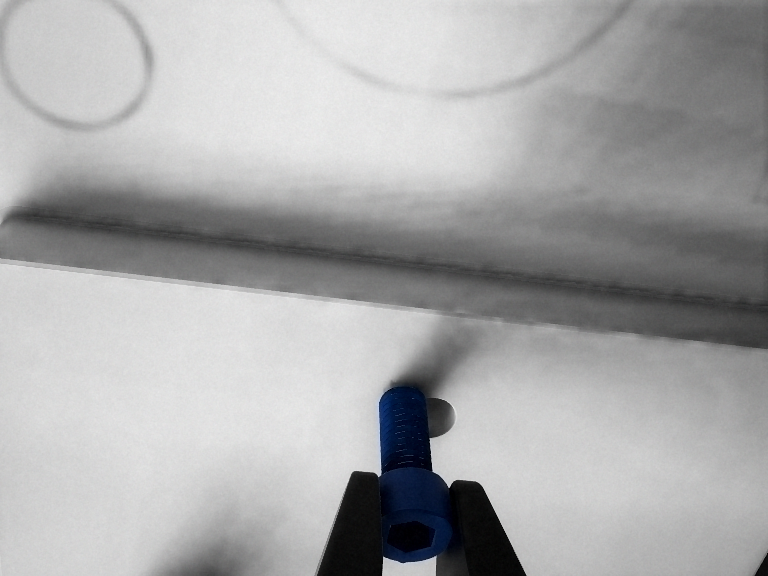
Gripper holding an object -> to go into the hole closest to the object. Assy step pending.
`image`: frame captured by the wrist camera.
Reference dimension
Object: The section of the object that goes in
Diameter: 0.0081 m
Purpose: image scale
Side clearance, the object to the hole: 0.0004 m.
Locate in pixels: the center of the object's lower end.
[402, 401]
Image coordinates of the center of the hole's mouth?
[430, 418]
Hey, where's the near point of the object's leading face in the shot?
[400, 383]
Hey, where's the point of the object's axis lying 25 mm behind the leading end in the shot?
[409, 518]
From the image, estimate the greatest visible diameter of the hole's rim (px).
52 px
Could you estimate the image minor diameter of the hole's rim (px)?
39 px
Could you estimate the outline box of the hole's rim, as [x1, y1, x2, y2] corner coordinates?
[404, 398, 455, 437]
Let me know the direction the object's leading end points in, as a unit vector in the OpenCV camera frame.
[-0.03, -0.60, 0.80]
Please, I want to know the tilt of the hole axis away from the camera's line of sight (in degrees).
41°
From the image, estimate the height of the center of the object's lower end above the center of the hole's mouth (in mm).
1 mm
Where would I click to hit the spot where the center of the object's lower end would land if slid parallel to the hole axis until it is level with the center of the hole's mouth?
[402, 399]
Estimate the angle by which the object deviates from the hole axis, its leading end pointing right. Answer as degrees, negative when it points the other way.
2
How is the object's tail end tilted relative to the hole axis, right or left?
Left
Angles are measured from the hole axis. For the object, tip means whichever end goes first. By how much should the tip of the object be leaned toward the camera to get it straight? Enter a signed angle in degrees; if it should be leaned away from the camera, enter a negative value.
-4°
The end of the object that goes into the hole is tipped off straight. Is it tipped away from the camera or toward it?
toward
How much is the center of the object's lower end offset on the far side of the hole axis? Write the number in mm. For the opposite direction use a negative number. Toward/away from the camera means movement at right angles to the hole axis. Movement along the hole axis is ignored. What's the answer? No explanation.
-5
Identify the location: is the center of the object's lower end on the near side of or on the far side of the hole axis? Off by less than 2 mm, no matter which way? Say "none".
Near side
